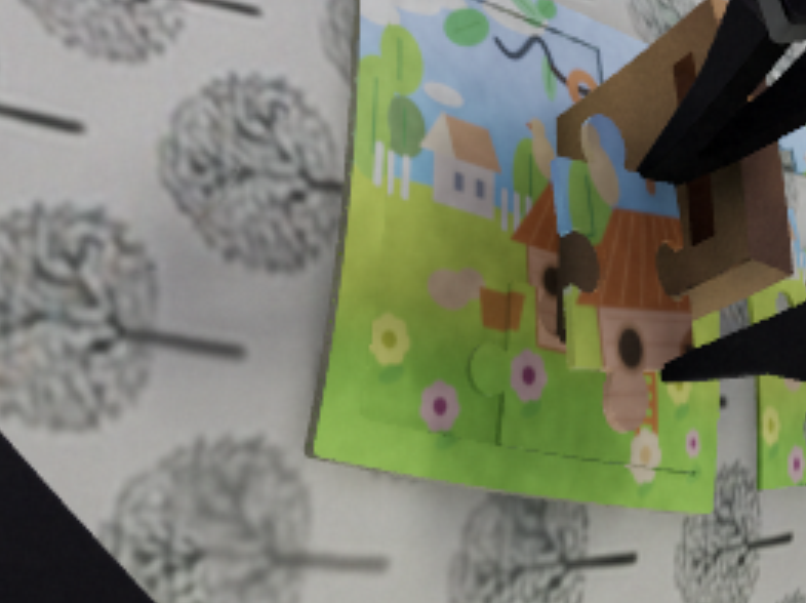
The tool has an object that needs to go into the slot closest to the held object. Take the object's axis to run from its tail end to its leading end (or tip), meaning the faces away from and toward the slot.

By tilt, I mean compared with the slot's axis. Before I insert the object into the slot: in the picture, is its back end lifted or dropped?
Dropped

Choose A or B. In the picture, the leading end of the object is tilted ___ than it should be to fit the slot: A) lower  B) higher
B

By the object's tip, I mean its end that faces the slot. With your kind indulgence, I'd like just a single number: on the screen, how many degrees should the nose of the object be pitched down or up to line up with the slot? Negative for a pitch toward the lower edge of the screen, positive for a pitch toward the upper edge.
-5°

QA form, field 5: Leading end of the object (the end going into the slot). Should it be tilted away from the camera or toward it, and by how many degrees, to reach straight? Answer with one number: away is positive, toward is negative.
-7°

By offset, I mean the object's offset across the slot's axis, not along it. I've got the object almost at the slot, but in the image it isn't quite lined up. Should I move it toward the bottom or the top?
top

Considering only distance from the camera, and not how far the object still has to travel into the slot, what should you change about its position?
Move it farther from the camera
